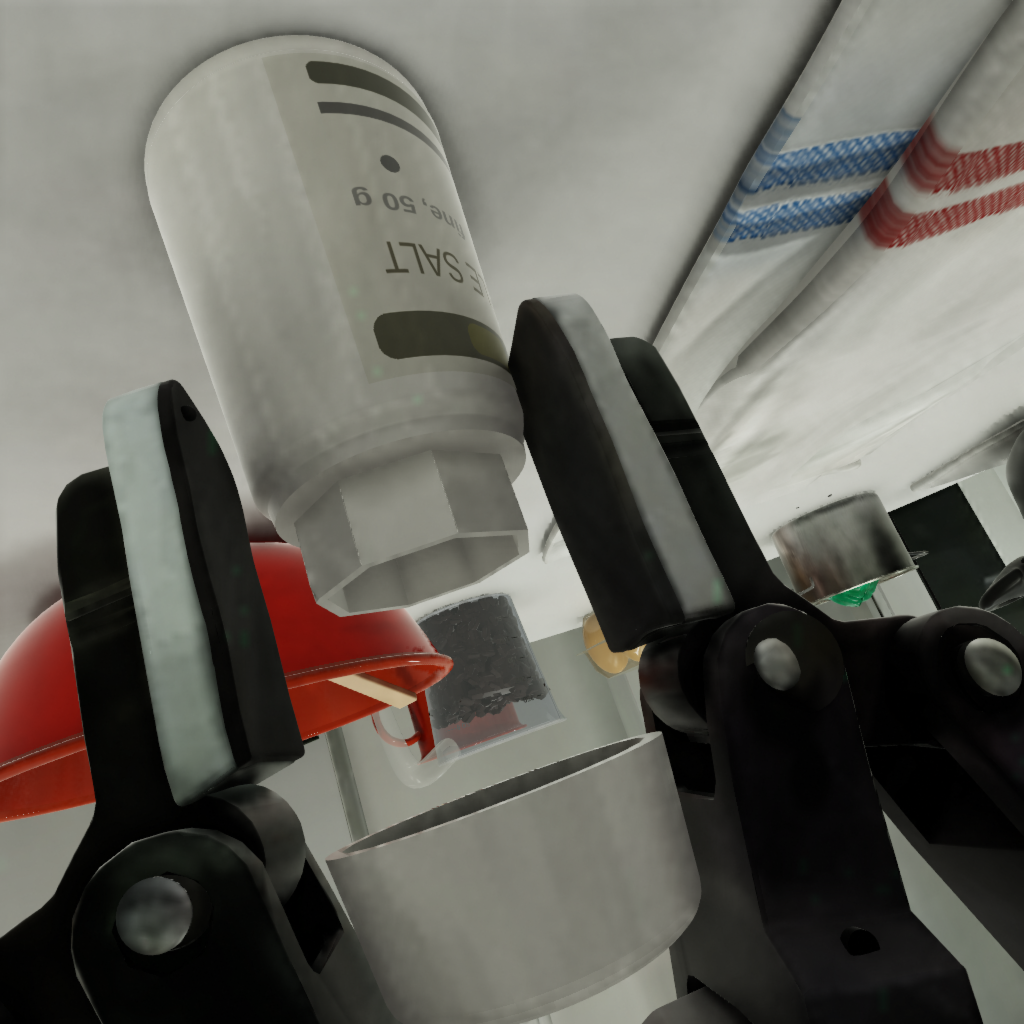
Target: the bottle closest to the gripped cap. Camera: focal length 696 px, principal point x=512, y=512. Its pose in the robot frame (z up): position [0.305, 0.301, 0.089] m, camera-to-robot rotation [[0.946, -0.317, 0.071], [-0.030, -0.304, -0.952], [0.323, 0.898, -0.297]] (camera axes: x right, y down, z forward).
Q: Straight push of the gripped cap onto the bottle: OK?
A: No. Shift the gripped cap 14 mm to the far side. Then push it straight on.
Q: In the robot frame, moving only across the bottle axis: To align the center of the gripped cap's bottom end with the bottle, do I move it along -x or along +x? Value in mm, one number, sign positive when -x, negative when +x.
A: 1
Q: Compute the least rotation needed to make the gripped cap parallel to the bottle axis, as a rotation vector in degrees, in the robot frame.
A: [0, 0, 0]
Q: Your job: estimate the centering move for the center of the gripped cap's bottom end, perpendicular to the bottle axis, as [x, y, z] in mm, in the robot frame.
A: [-1.0, -13.5, 0.0]
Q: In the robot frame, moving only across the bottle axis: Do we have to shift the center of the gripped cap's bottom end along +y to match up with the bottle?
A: no
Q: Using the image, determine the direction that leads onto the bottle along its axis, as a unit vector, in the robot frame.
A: [0.00, 0.00, -1.00]
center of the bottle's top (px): x=429, y=575
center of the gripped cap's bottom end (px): x=497, y=791
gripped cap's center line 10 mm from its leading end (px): x=533, y=903
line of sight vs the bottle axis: 75°
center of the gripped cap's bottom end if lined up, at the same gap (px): x=495, y=785
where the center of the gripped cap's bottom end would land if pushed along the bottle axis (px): x=420, y=544
